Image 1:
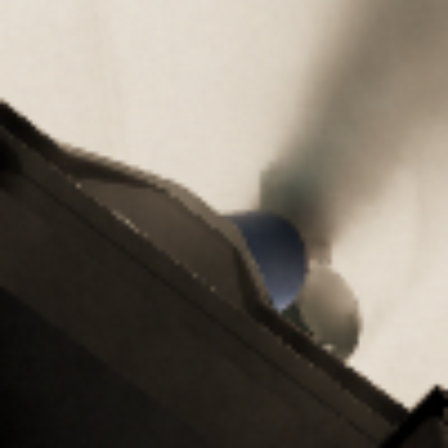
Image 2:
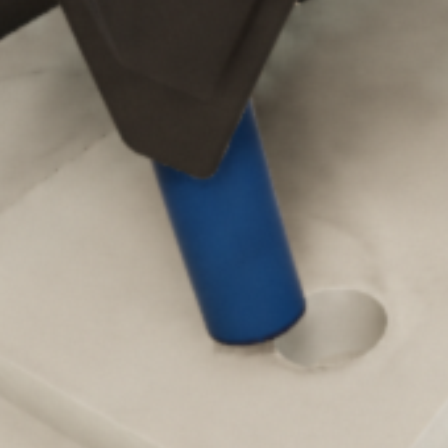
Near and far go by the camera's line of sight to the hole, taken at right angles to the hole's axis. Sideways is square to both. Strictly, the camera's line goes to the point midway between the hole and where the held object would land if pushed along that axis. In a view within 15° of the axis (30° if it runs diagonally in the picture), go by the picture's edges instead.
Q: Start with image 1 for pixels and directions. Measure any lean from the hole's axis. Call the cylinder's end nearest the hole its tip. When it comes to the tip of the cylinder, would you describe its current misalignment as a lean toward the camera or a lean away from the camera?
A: Away
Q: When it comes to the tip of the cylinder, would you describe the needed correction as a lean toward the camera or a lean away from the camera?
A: Toward
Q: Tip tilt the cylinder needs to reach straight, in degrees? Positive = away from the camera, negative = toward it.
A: -6.9°
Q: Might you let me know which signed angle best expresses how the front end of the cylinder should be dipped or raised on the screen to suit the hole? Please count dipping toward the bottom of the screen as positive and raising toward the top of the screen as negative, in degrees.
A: -5.4°
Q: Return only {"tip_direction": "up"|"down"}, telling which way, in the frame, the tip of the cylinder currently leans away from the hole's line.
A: {"tip_direction": "down"}
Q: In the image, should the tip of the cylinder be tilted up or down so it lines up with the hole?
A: up
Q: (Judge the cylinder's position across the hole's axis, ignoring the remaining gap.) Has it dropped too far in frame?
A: No
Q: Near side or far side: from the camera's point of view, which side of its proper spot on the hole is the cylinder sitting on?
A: Far side
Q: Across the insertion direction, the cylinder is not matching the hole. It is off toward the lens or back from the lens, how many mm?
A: Back from the lens, 2.0 mm.
